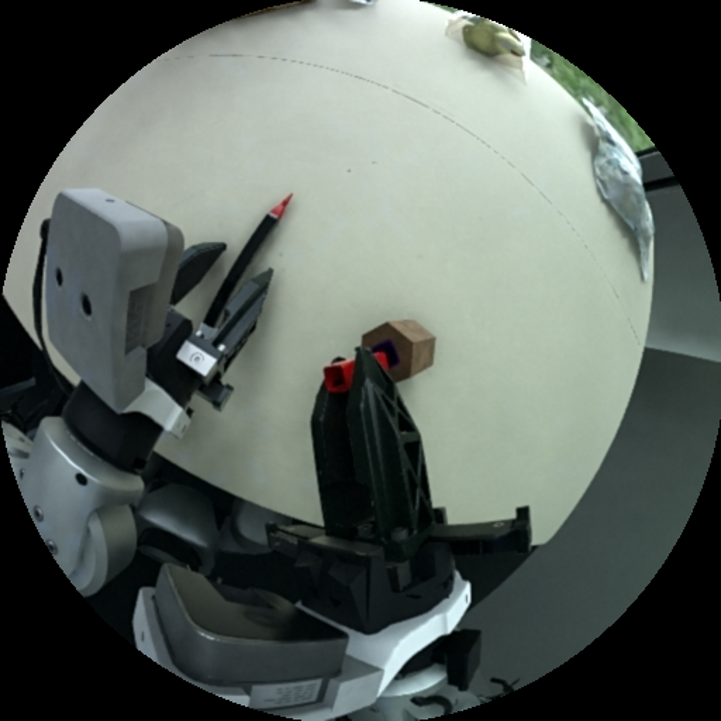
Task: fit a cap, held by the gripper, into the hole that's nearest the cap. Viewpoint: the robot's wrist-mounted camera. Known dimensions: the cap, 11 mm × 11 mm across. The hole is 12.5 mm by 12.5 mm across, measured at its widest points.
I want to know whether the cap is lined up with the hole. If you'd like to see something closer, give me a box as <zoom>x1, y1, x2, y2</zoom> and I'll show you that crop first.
<zoom>300, 280, 450, 430</zoom>
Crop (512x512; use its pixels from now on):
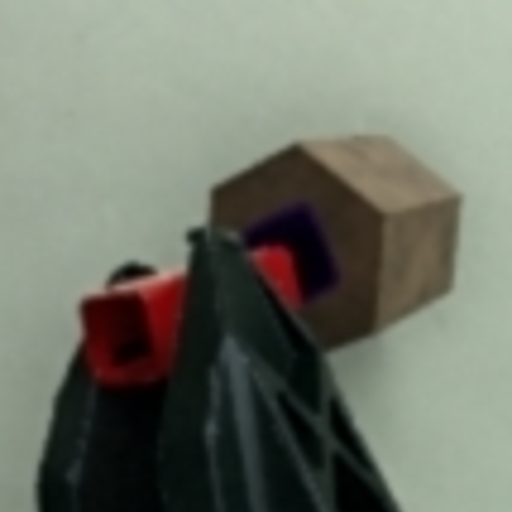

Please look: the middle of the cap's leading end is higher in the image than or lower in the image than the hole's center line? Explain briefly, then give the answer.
Leading end at [269, 283], hole at [288, 258]
Gap along the axis ≈ 7.2 mm
Pushed straight in, it lands at [292, 275]
Its miss has a component of 17.1 px down in the image
Scale that way ≈ 6.53 px/mm
Offset = 17.1 / 6.53 = 2.6 mm
=> lower

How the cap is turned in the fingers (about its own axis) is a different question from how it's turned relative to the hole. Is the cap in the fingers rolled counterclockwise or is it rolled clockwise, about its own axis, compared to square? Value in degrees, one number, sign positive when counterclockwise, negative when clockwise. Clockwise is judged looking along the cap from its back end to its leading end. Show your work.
Across its leading end, its midline runs from [262, 249] to [275, 316]
Square in the fingers, that would run from [256, 251] to [281, 314]
So it's rolled about 13° clockwise
=> -13

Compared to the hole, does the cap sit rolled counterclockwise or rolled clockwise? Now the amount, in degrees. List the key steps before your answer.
Across its leading end, its midline runs from [262, 249] to [275, 316]
Matched to the hole, that would run from [256, 251] to [282, 314]
So it's rolled about 13° clockwise
=> 13 degrees clockwise

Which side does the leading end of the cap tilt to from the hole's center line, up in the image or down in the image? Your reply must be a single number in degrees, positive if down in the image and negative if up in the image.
-1
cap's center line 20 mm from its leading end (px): [192, 311]
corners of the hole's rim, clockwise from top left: [243, 235], [305, 205], [337, 282], [272, 309]
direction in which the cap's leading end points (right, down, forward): [0.55, -0.17, 0.81]
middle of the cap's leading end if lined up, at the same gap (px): [265, 265]
